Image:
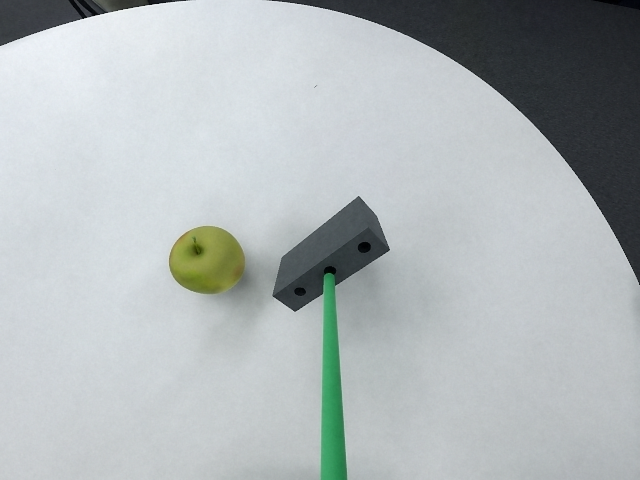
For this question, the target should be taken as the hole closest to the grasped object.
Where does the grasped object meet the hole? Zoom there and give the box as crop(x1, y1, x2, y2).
crop(290, 240, 390, 340)
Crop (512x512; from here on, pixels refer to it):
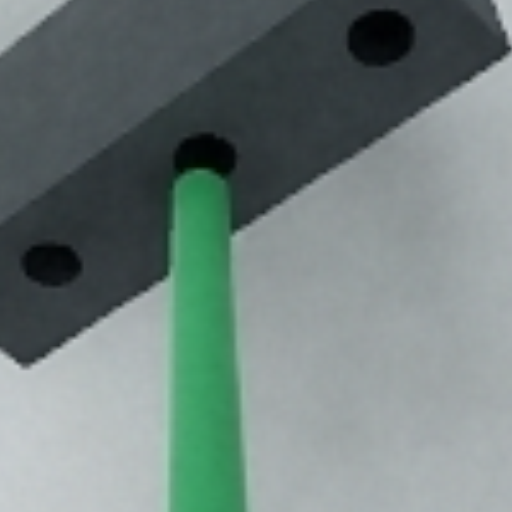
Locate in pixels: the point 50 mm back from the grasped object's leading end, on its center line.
(206, 433)
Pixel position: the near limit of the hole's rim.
(204, 133)
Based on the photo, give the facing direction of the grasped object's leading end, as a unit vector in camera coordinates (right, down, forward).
[0.02, -0.36, 0.93]
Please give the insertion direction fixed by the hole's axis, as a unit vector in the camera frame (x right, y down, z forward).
[0.02, -0.55, 0.84]
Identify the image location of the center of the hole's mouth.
(205, 159)
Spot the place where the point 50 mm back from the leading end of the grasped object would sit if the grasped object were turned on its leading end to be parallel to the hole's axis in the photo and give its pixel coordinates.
(207, 505)
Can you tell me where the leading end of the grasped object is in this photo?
(200, 193)
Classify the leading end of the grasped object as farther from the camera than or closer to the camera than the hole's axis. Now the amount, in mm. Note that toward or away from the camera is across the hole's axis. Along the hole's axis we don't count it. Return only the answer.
Farther, 0.9 mm
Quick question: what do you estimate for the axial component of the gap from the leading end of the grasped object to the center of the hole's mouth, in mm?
6.5 mm
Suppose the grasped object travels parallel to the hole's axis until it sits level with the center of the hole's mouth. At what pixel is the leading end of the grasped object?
(199, 163)
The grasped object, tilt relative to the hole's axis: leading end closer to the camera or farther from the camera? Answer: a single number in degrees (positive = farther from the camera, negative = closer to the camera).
12
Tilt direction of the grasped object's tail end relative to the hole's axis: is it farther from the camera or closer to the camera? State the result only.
Closer
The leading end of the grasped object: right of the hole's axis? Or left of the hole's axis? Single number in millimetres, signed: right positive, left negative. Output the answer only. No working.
-0.8
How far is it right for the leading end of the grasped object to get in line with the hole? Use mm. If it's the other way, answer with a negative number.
0.8
